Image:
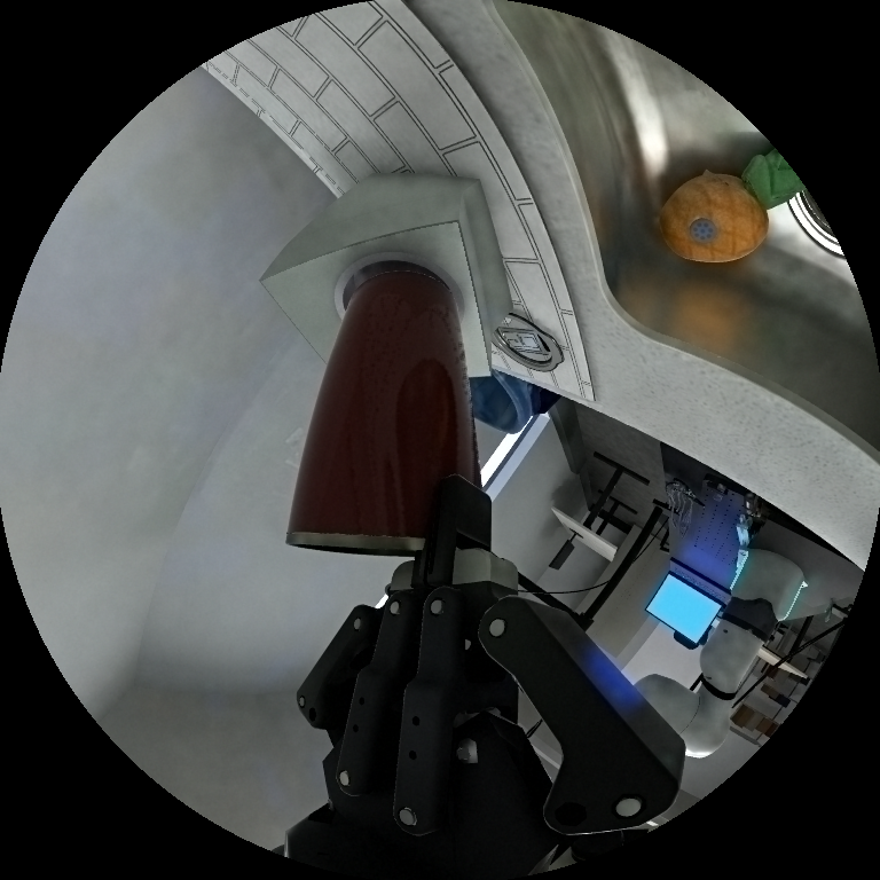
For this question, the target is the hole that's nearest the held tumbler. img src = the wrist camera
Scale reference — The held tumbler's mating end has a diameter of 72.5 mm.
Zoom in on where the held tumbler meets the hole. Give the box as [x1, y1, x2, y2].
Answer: [150, 230, 610, 690]
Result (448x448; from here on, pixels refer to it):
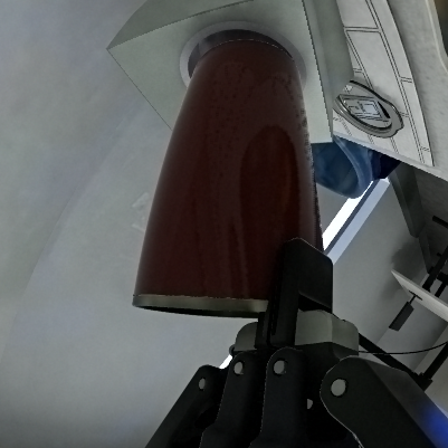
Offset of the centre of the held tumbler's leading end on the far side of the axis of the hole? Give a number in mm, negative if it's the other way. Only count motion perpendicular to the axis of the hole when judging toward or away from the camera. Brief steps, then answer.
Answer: Leading end at [246, 80], hole at [241, 75]
Gap along the axis ≈ 3.0 mm
Pushed straight in, it lands at [247, 77]
Its miss has a component of 0.3 px away from the camera
Scale that way ≈ 1.11 px/mm
Offset = 0.3 / 1.11 = 0.3 mm
Answer: +0.3
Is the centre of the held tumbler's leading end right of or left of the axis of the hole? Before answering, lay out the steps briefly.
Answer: Leading end at [246, 80], hole at [241, 75]
Gap along the axis ≈ 3.0 mm
Pushed straight in, it lands at [247, 77]
Its miss has a component of 6.1 px right
Scale that way ≈ 1.52 px/mm
Offset = 6.1 / 1.52 = 4.0 mm
Answer: right
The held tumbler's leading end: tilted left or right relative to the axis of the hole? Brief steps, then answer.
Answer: Leading end at [246, 80]
50 mm back along its center line: [240, 141]
If it were straight, that would be at [232, 140]
The difference has a component of 8.2 px right
At about 1.8 px/mm, that's 8.2 / 1.8 = 4.6 mm
Its rear end leans asin(4.6 / 50) = 5° that way, so its leading end points left
Answer: left
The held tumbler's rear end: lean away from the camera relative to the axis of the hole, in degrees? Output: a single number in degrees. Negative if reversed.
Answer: 0
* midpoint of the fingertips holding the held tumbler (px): [301, 253]
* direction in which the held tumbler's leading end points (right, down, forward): [0.00, -0.92, 0.40]
